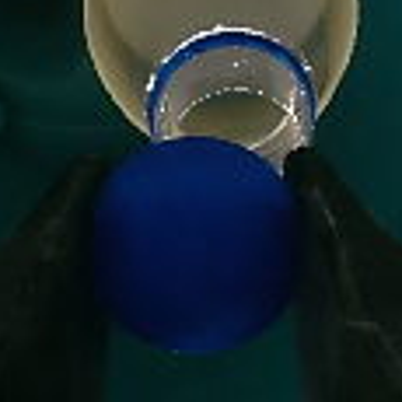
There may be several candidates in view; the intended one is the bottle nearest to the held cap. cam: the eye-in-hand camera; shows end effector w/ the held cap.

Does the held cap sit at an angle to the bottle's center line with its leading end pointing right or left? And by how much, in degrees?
0°
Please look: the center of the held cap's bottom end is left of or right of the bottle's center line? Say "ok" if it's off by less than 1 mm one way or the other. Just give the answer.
Left
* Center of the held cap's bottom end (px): (195, 228)
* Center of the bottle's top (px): (235, 150)
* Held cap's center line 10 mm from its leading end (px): (196, 264)
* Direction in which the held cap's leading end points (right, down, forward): [-0.02, -0.57, 0.82]
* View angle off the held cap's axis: 31°
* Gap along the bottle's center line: 2.32 cm
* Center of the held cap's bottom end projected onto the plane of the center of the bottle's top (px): (192, 151)
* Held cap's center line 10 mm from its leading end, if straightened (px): (197, 268)
